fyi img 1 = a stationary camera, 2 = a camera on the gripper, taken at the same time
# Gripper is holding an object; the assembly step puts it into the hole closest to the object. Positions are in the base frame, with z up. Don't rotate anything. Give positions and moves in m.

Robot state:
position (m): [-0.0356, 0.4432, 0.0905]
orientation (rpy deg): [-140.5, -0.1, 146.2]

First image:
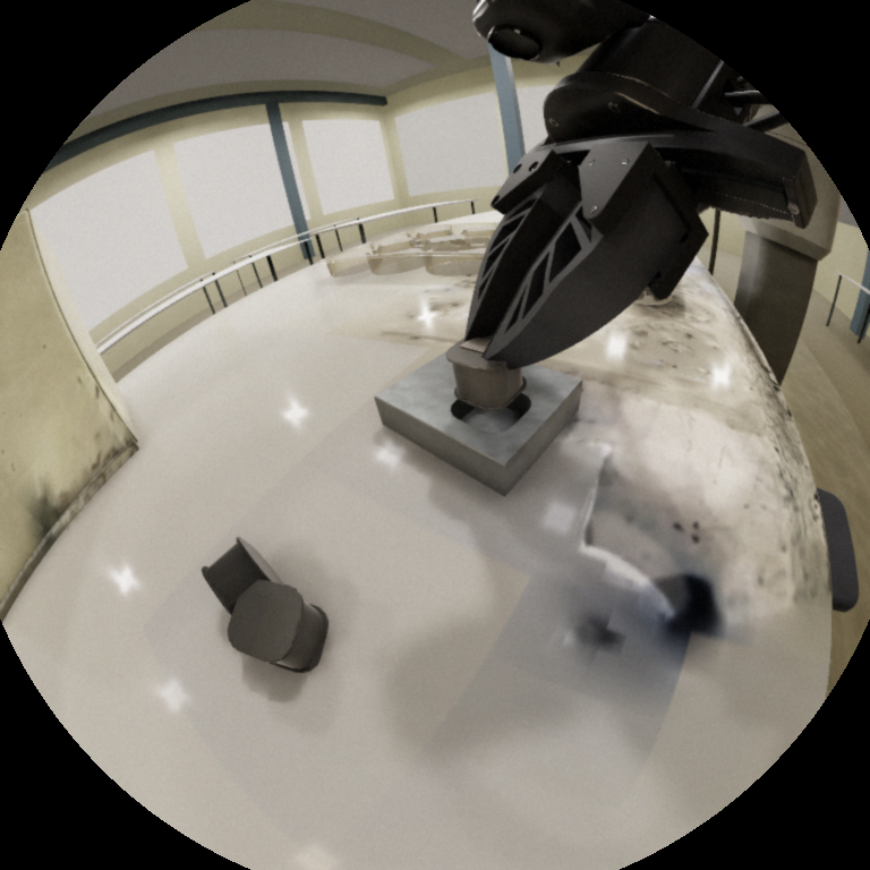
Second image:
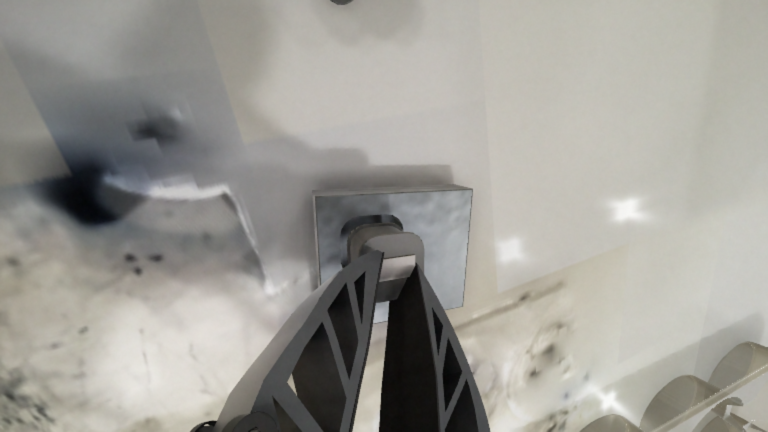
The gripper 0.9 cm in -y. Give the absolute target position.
[-0.0356, 0.4342, 0.0905]

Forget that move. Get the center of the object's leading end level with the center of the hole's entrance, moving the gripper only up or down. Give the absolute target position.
[-0.0356, 0.4432, 0.0801]
